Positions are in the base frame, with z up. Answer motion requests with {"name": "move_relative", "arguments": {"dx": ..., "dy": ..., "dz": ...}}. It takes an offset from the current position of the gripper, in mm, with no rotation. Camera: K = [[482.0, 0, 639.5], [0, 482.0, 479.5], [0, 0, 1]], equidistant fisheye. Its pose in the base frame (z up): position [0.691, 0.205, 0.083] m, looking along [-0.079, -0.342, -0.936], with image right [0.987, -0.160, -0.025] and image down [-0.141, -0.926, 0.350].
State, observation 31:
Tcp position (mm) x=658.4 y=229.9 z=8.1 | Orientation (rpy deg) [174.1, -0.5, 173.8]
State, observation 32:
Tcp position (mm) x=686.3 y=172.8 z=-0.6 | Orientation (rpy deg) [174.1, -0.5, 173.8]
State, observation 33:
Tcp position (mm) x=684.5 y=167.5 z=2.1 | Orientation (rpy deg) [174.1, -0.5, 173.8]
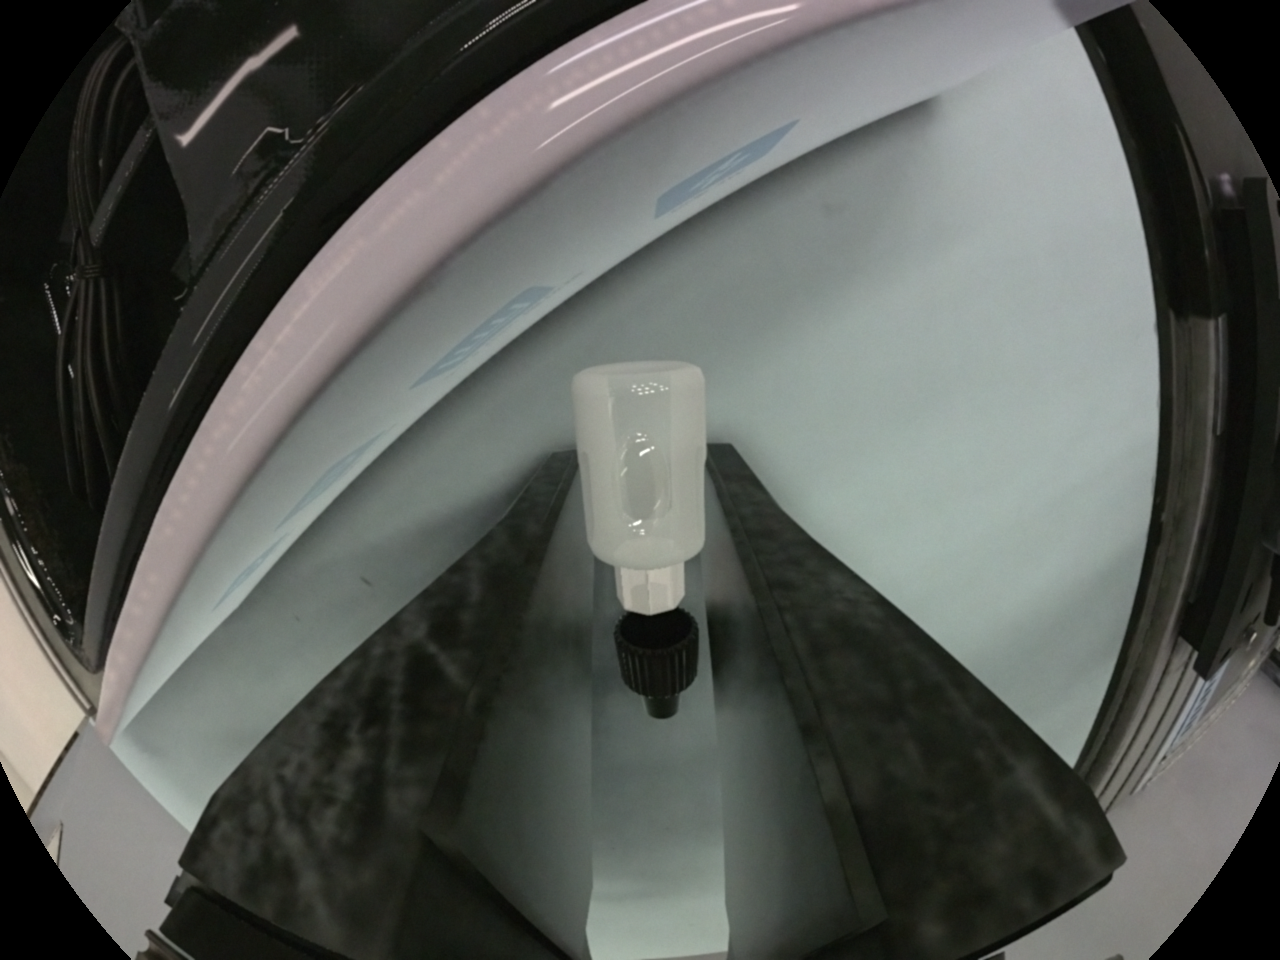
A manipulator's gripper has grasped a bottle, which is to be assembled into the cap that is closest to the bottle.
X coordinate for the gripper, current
684.5 mm
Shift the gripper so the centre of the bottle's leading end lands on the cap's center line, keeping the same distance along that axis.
{"name": "move_relative", "arguments": {"dx": 0.4, "dy": 0.0, "dz": 0.4}}
